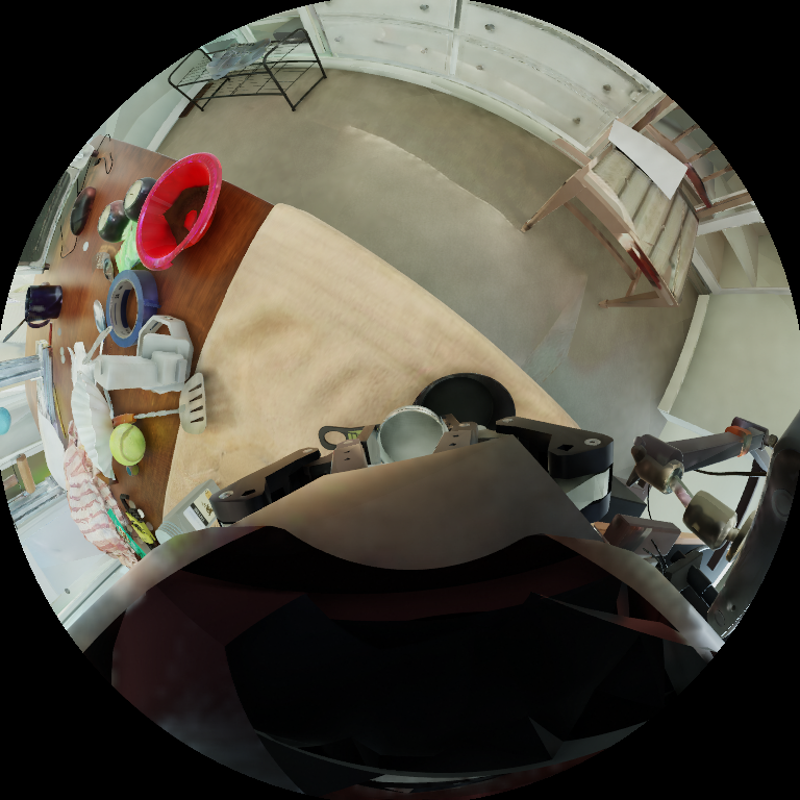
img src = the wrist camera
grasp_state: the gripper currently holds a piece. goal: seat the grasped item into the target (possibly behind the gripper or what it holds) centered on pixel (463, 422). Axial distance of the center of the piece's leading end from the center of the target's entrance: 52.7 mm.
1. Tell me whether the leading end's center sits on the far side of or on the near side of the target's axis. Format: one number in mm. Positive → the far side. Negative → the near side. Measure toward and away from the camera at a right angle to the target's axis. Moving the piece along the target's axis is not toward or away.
-18.0
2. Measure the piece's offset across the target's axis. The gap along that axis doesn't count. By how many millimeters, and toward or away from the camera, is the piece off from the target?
18.0 mm toward the camera.
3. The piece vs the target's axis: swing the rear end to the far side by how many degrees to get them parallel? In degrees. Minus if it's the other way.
-1
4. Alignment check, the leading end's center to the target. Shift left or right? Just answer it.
Right
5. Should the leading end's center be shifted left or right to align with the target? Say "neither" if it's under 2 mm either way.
Right
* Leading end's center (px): [412, 436]
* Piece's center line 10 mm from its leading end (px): [412, 443]
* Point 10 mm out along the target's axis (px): [465, 426]
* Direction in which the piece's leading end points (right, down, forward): [0.06, -0.25, 0.97]
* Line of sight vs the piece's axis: 22 degrees
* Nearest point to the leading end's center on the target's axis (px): [475, 447]
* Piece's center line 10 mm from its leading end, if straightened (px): [412, 442]
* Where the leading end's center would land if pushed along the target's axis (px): [413, 413]
